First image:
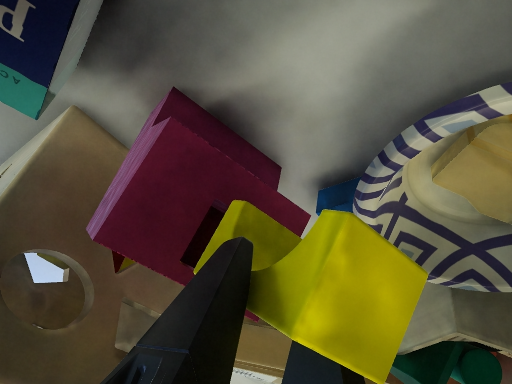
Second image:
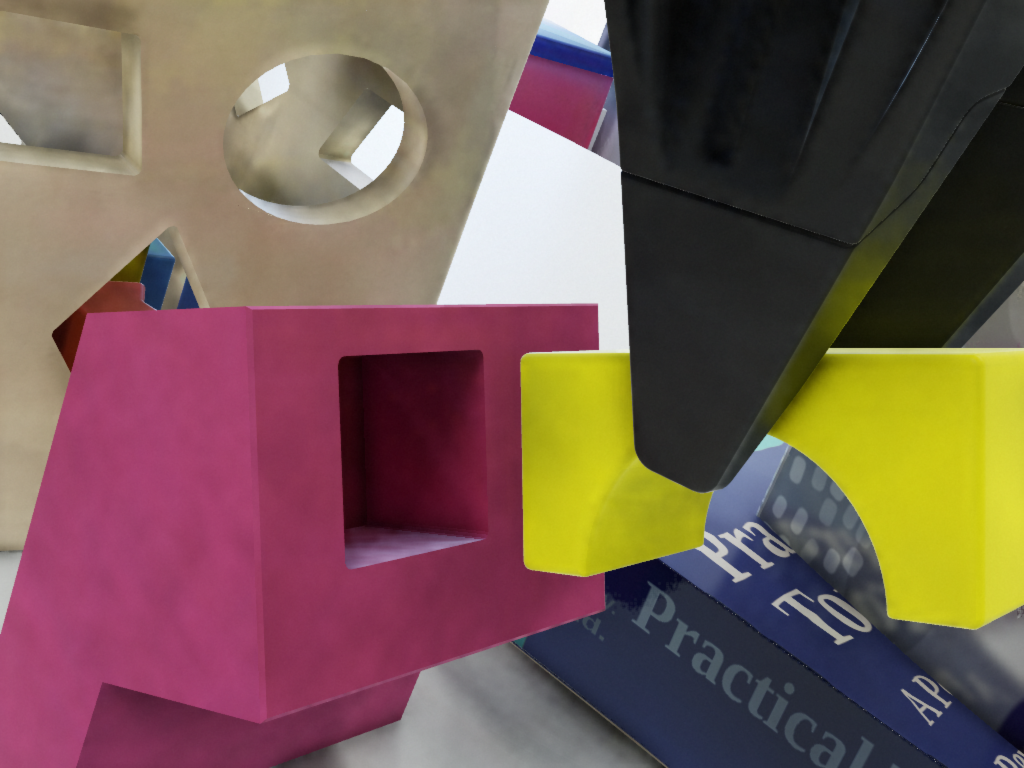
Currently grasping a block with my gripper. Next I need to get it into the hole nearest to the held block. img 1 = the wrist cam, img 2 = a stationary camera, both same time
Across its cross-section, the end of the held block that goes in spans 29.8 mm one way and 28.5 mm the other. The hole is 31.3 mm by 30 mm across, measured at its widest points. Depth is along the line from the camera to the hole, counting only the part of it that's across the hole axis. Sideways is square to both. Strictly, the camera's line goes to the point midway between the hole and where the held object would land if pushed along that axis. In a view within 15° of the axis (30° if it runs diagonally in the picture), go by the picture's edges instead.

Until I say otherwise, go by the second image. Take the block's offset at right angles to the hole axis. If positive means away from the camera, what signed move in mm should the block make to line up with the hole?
-5.0 mm
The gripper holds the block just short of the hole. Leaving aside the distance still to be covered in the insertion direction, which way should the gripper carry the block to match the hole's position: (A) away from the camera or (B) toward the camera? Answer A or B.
B
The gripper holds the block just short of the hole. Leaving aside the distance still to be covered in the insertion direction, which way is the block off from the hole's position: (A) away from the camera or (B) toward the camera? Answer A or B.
A
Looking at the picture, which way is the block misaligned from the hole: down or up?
Up
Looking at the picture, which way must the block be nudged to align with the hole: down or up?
Down
